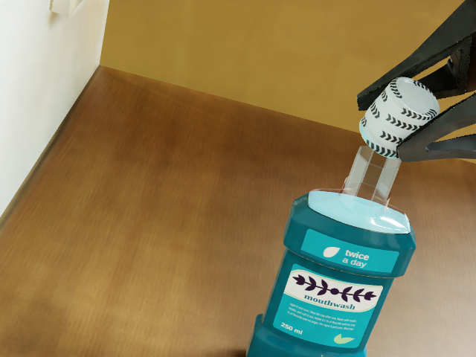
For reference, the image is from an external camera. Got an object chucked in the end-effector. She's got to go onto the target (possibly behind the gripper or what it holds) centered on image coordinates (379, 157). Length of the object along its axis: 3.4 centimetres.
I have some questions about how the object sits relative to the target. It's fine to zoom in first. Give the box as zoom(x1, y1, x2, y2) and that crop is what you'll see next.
zoom(290, 50, 450, 210)
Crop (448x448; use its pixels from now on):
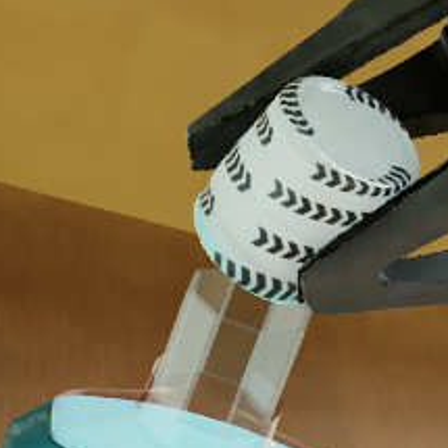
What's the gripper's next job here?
Swing the object's back end 14.7° left and 11.5° away from the camera, pivoting on its lower end. Move the object 3 mm toward the camera. Then push it straight on.
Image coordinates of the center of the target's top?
(250, 300)
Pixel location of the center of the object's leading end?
(261, 246)
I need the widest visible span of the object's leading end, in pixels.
163 px
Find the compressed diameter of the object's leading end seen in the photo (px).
94 px
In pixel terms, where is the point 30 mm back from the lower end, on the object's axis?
(342, 144)
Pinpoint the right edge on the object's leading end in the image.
(330, 288)
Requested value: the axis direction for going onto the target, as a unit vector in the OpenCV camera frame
[-0.23, 0.83, 0.51]
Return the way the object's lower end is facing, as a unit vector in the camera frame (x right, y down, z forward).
[-0.40, 0.61, 0.68]
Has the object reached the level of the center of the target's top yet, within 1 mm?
no
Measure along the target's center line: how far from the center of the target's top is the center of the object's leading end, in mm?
11 mm
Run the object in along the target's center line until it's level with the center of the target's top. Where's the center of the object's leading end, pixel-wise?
(245, 290)
